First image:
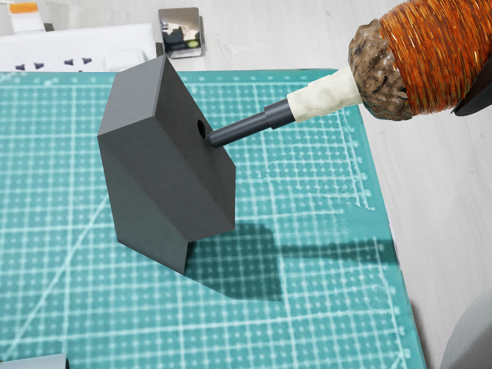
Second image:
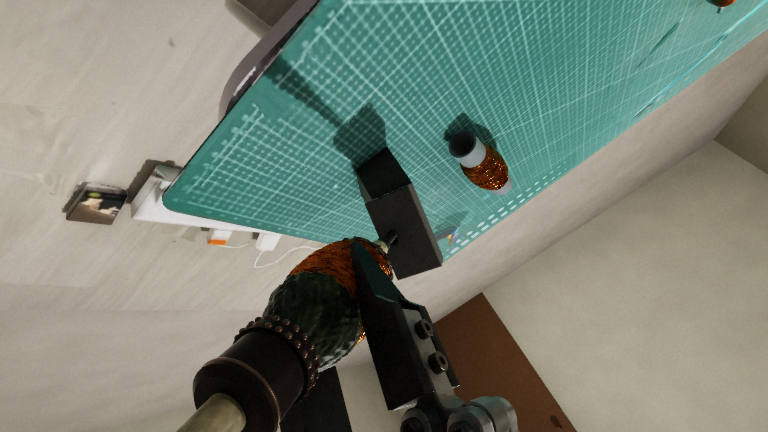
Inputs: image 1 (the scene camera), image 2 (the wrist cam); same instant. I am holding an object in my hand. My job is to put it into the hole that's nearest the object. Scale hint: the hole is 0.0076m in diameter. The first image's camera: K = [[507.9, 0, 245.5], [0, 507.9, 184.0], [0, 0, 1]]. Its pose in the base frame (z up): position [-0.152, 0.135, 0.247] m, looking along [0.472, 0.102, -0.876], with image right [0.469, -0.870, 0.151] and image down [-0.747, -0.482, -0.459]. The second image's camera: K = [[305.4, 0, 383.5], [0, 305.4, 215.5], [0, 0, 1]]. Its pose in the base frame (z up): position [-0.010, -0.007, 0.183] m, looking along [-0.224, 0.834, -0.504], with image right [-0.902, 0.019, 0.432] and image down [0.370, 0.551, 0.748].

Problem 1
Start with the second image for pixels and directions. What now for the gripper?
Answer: Swing the object's back end 2.8° right and 2.6° toward the top of the picture, pivoting on its leading end. Shift the object 0.7 mm left and 5.1 mm toward the bottom of the picture. Then slide it straight in.
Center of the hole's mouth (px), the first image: (202, 129)
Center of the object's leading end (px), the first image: (211, 141)
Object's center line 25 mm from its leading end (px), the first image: (274, 116)
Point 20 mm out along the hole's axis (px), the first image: (252, 112)
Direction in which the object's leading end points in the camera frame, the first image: [-0.91, 0.33, 0.26]
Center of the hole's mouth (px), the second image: (392, 240)
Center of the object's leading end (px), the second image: (392, 233)
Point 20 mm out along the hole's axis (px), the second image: (385, 248)
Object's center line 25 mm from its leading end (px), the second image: (382, 245)
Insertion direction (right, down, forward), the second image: [0.24, -0.18, 0.95]
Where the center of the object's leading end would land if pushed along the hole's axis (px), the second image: (393, 232)
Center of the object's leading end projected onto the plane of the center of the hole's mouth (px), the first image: (207, 142)
